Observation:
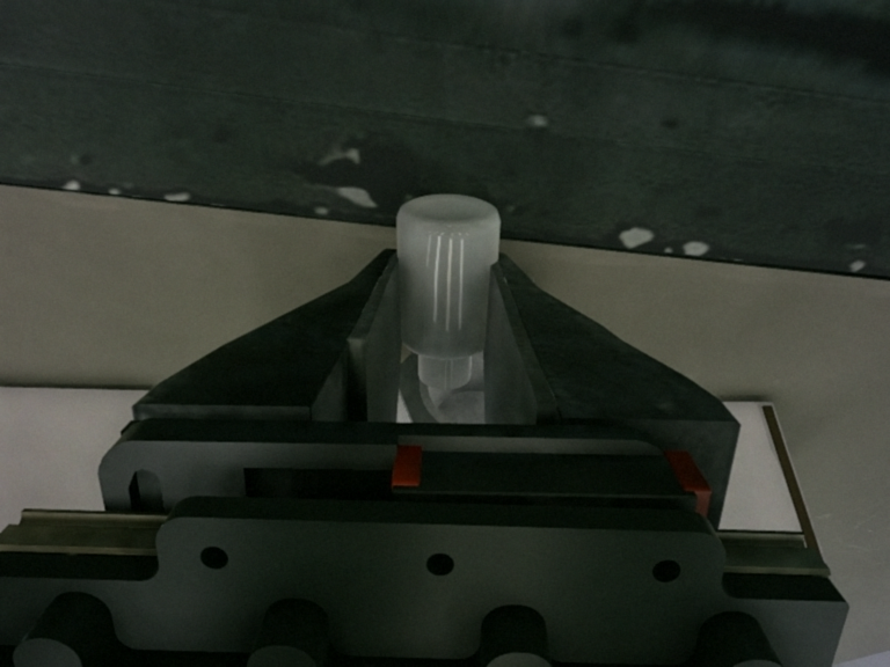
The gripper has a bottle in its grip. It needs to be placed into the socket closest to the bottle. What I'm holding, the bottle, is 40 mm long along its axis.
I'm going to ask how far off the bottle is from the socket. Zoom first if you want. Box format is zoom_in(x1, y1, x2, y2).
zoom_in(310, 100, 680, 470)
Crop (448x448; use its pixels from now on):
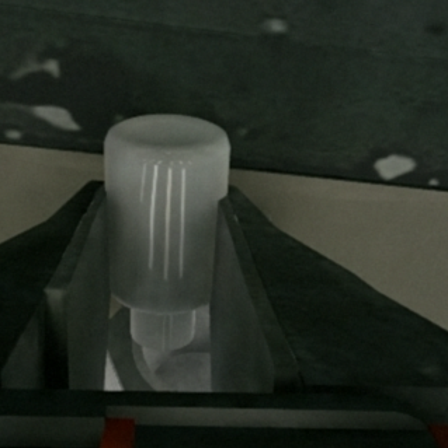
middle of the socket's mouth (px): [203, 344]
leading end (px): [162, 332]
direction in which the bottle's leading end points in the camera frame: [-0.02, 0.87, 0.50]
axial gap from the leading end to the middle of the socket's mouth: 7.0 mm
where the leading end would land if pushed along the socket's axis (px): [162, 351]

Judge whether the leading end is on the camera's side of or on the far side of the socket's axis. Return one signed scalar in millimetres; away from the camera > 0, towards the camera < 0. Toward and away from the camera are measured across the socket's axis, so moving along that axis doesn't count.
-2.2

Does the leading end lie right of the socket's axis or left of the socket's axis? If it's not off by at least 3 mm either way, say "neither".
left

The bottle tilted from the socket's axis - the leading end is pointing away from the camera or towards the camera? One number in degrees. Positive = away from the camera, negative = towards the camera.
-26
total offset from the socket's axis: 8.4 mm
